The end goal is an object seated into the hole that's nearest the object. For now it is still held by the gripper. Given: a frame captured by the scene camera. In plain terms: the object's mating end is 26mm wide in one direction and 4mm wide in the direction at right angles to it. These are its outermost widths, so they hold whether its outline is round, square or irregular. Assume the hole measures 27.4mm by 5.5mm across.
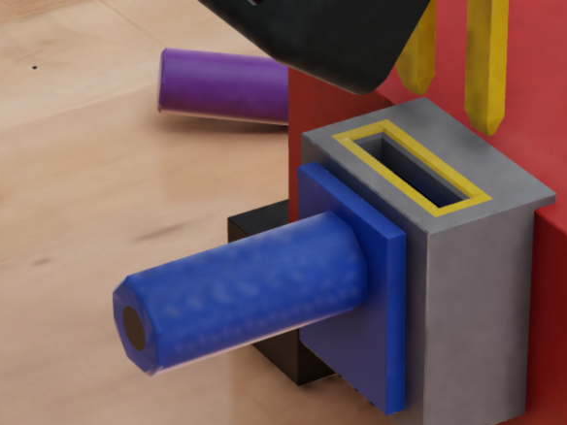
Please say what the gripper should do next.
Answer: Roll the object 7 deg clockwise, as seen from its back end. Shift the object 7 mm left and 15 mm toward the camera. Then guide it straight in.
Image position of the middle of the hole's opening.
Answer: [410, 166]
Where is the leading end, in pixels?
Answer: [448, 110]
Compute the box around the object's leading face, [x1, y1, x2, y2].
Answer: [400, 83, 498, 139]
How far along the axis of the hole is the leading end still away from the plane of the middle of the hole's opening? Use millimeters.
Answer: 3 mm
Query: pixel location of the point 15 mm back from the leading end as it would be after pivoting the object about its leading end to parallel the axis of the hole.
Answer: [450, 35]
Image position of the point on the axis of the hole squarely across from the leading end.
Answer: [411, 149]
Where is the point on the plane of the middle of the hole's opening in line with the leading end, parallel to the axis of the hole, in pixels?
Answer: [448, 127]
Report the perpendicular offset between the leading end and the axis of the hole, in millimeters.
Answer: 16
